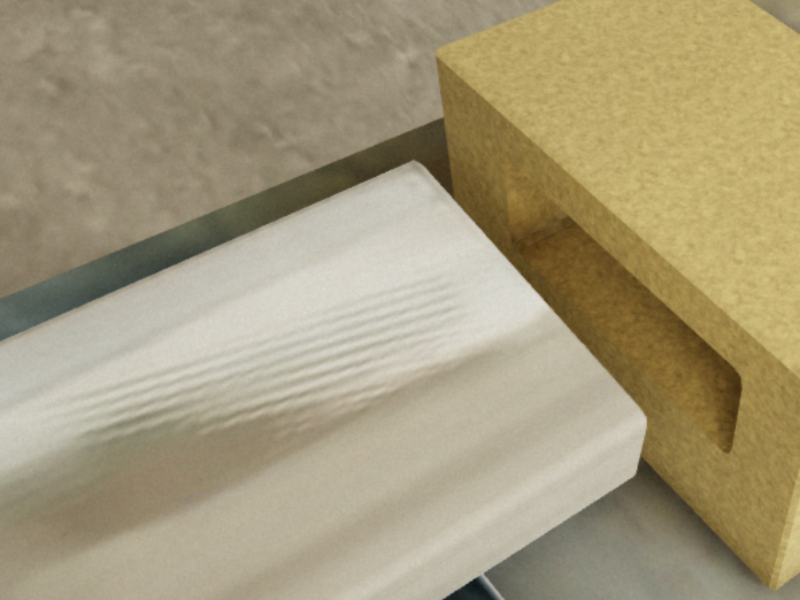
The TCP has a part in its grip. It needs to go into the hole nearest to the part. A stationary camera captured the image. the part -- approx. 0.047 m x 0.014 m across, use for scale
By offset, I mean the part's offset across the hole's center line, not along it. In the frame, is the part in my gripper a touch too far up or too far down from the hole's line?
up
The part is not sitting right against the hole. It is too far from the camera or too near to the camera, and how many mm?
Too near to the camera, by 5 mm.
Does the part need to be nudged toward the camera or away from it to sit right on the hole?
Away from it
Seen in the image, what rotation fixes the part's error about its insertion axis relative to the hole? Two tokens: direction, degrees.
anticlockwise 7.4
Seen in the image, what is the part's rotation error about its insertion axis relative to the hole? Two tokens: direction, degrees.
clockwise 7.4
